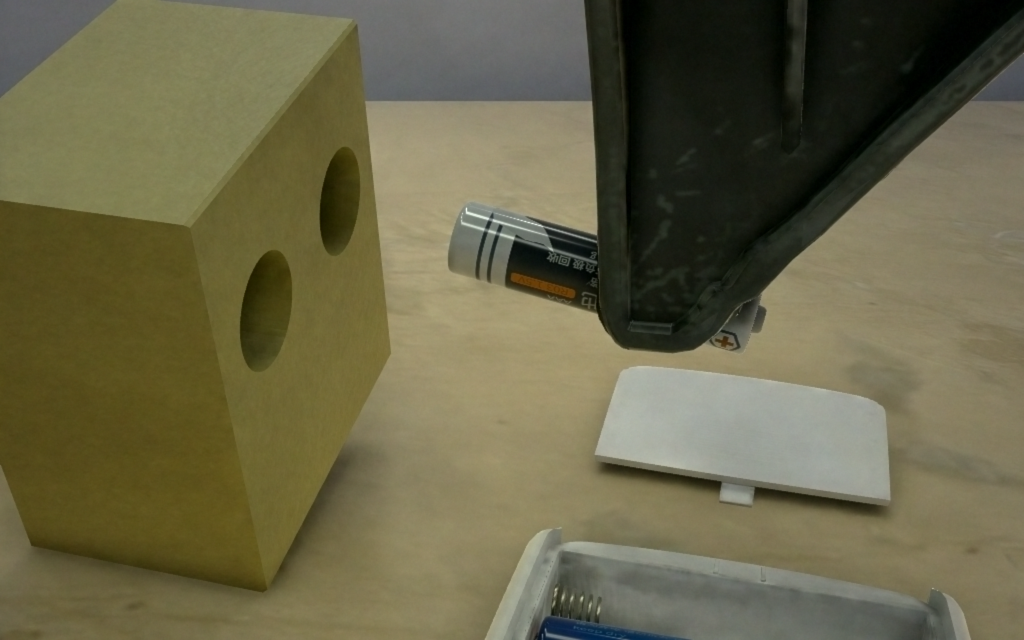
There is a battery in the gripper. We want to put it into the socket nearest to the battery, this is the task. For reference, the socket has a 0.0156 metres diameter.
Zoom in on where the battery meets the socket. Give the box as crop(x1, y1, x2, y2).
crop(260, 10, 680, 430)
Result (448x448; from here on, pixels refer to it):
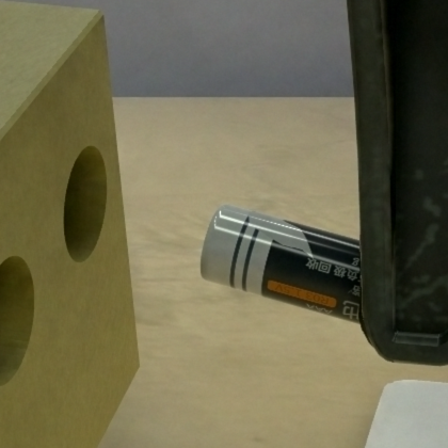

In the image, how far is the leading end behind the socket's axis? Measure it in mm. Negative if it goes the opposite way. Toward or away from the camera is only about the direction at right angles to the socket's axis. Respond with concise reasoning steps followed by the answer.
Leading end at (211, 240), socket at (86, 204)
Gap along the axis ≈ 17.4 mm
Pushed straight in, it lands at (86, 224)
Its miss has a component of 3.2 px away from the viewer
Scale that way ≈ 2.65 px/mm
Offset = 3.2 / 2.65 = 1.2 mm
So: +1.2

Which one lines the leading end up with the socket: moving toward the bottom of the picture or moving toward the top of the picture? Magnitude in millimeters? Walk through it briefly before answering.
Leading end at (211, 240), socket at (86, 204)
Gap along the axis ≈ 17.4 mm
Pushed straight in, it lands at (86, 224)
Its miss has a component of 19.7 px toward the bottom of the picture
Scale that way ≈ 7.53 px/mm
Offset = 19.7 / 7.53 = 2.6 mm
So: up, 2.6 mm

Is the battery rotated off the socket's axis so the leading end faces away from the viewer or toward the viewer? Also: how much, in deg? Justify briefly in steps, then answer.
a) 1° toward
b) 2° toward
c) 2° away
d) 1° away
Leading end at (211, 240)
10 mm back along its center line: (283, 261)
If it were straight, that would be at (285, 250)
The difference has a component of 0.6 px away from the viewer
At about 1.6 px/mm, that's 0.6 / 1.6 = 0.4 mm
Its tail end leans asin(0.4 / 10) = 2° that way, so its leading end points toward the viewer
So: b

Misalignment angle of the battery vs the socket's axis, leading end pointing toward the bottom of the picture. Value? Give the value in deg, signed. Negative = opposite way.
-8

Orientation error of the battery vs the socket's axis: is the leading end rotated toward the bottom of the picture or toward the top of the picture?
up

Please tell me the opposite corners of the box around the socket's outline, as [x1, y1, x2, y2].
[63, 145, 106, 262]

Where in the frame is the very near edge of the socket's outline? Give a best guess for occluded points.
(64, 201)

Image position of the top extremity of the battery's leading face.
(221, 202)

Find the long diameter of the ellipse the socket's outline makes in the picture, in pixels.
118 px

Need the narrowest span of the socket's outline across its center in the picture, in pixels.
41 px

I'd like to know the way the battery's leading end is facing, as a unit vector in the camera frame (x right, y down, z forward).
[-0.95, -0.27, 0.16]
